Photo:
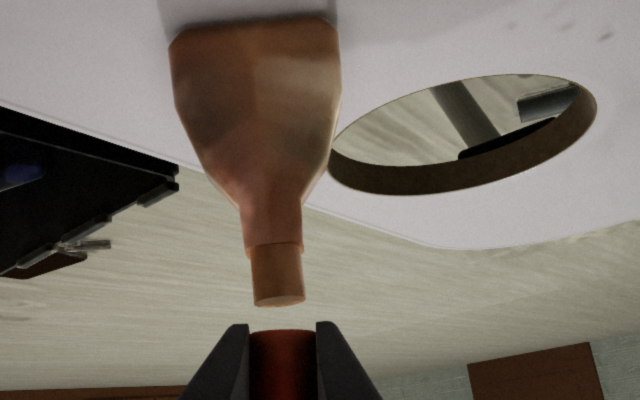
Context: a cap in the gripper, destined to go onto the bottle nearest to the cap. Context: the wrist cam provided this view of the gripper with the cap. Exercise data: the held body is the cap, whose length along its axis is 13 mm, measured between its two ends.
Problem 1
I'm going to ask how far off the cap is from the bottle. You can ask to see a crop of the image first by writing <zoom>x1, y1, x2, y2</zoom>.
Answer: <zoom>180, 230, 350, 400</zoom>
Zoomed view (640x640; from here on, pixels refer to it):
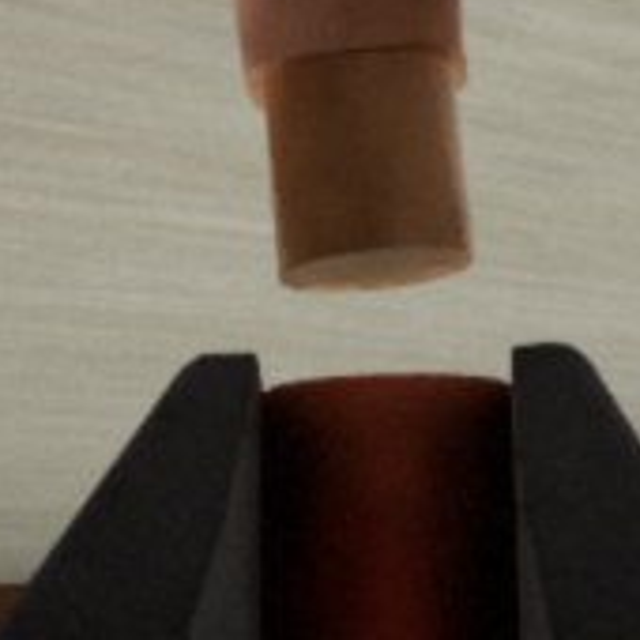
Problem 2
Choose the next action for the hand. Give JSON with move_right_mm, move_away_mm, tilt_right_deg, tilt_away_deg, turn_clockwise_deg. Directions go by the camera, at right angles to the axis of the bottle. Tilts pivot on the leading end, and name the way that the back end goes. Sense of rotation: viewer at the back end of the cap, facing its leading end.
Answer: {"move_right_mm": 0.1, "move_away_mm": 0.3, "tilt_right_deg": 5, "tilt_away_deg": -3, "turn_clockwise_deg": 0}
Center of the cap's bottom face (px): (387, 385)
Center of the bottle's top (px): (377, 270)
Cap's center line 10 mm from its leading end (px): (390, 611)
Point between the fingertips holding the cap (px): (389, 450)
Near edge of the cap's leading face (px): (385, 370)
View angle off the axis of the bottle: 78°
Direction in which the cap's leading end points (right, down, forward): [-0.03, -0.95, 0.30]
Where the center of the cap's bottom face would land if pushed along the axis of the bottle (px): (376, 269)
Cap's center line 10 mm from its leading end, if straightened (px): (409, 609)
